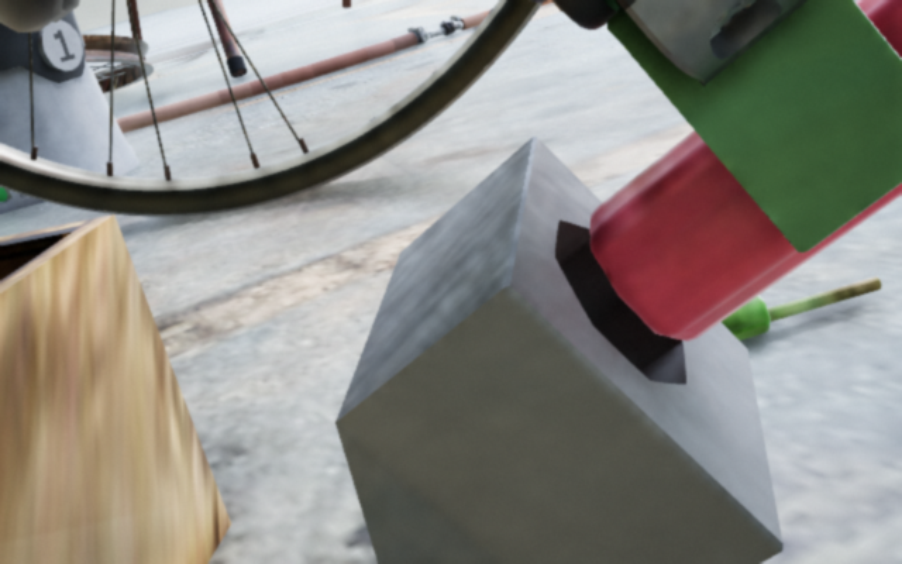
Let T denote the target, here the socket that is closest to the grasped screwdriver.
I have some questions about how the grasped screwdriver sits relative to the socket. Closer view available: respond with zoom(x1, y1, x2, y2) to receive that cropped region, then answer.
zoom(490, 120, 780, 410)
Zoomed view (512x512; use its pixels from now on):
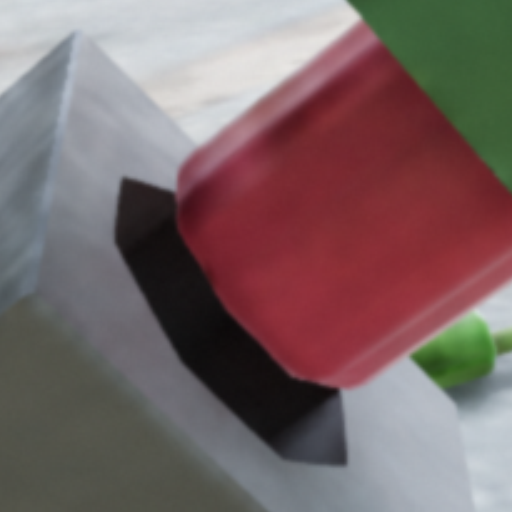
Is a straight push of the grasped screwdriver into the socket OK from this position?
Not yet. Tilt the grasped screwdriver's rear end 4° toward the viewer, pivoting on its leading end. Then push it straight in.
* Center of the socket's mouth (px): [233, 320]
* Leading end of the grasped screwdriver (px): [248, 290]
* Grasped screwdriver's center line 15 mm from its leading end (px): [393, 182]
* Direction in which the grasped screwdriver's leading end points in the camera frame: [-0.72, 0.58, 0.38]
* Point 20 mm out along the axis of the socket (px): [428, 176]
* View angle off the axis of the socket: 71°
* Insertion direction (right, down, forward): [-0.69, 0.57, 0.44]
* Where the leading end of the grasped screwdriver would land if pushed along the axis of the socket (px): [230, 303]
